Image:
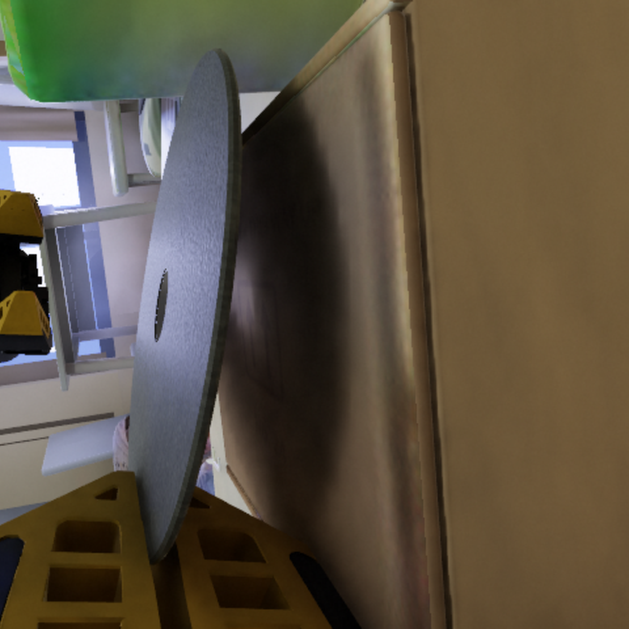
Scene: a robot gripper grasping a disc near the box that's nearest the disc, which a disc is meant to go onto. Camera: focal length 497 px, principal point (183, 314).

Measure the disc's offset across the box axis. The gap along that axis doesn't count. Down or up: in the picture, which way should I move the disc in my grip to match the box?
down

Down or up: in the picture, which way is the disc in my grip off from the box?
up

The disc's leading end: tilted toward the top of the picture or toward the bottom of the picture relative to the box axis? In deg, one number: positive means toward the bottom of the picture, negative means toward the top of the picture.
+14

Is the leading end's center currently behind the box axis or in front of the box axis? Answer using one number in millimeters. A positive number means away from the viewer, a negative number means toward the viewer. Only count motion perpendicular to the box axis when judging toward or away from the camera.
+5

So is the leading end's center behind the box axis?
Yes

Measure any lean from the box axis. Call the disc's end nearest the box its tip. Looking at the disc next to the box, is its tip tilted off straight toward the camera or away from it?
Its tip is tilted off away from the camera.

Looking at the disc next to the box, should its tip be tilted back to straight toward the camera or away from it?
Its tip should be tilted back toward the camera.

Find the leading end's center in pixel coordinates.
(172, 306)

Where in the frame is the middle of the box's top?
(259, 361)

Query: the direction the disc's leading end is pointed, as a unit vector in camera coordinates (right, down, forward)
[0.98, 0.13, 0.18]

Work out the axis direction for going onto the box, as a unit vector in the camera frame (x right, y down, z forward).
[0.98, -0.13, 0.14]

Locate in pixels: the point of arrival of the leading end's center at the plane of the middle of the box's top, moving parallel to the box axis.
(244, 297)
